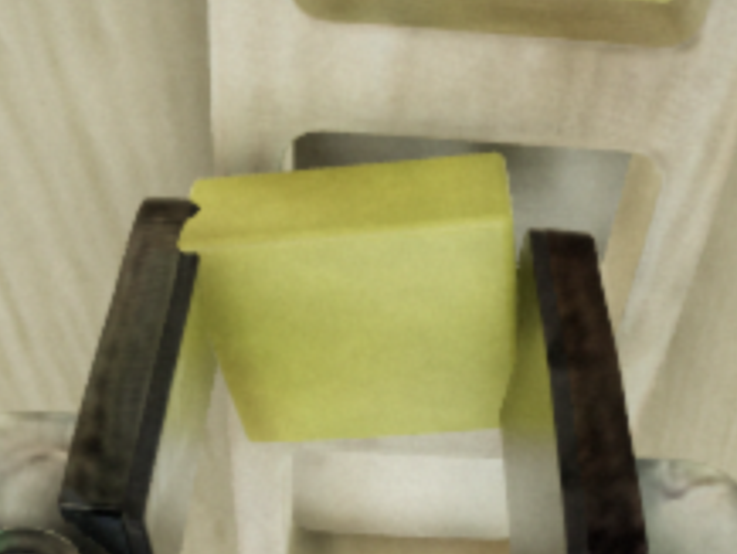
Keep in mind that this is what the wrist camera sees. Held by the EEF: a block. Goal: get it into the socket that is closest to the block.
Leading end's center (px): [366, 275]
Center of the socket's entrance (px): [459, 286]
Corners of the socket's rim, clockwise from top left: [282, 128], [672, 155], [594, 404], [280, 389]
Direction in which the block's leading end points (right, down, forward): [0.02, -0.59, 0.81]
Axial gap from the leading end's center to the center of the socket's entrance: 1.0 mm
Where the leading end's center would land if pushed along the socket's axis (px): [366, 268]
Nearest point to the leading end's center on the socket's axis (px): [459, 292]
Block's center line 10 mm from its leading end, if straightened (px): [363, 341]

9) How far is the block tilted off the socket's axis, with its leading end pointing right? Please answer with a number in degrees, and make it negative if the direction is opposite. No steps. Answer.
0

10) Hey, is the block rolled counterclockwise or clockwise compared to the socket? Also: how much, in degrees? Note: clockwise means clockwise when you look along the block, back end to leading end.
Counterclockwise, 12°

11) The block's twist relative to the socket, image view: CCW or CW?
CCW

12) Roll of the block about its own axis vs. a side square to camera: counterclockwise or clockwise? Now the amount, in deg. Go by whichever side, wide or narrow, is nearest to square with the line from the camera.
Counterclockwise, 10°

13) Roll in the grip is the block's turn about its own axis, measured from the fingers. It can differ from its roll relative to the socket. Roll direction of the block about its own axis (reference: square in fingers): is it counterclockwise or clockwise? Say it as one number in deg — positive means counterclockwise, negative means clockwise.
+12

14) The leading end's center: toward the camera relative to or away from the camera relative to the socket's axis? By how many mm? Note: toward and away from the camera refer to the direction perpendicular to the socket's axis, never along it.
Toward, 2.8 mm

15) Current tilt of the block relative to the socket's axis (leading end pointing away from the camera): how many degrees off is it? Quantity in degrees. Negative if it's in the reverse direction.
-3

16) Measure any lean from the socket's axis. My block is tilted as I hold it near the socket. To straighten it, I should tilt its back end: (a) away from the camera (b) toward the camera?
b
